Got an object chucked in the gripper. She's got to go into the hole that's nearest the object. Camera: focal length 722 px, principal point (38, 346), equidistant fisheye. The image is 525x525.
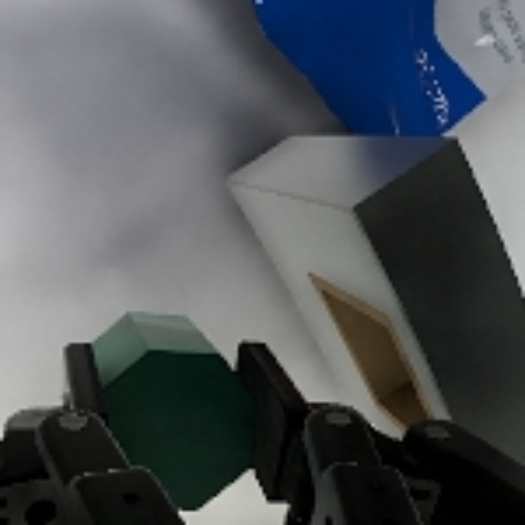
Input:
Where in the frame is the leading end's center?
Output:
(220, 356)
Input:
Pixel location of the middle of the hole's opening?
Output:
(382, 370)
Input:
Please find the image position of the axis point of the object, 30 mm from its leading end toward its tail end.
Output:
(124, 435)
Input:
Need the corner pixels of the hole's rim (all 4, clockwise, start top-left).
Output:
(319, 287), (386, 326), (447, 464), (378, 403)
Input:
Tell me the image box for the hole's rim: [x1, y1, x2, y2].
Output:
[319, 287, 447, 464]
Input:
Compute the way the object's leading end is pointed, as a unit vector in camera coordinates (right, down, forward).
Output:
[0.75, -0.64, -0.17]
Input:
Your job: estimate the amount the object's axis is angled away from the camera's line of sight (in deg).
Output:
89 deg
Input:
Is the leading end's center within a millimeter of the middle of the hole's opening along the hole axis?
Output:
No
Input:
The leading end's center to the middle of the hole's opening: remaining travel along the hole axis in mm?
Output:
36.0 mm
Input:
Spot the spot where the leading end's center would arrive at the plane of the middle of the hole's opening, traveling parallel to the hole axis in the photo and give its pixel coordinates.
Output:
(343, 275)
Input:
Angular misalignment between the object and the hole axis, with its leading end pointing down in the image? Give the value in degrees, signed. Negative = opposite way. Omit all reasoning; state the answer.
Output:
-7
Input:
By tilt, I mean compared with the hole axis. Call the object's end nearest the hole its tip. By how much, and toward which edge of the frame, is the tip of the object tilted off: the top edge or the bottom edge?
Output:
7° toward the top edge
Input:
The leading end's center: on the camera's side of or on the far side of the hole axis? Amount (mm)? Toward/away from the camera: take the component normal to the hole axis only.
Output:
Can't tell exactly from this view: probably between 34.0 mm to the camera's side and 16.0 mm to the camera's side. I'd look again from closer, or from another side.
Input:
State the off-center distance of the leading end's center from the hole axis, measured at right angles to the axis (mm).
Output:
33.4 mm
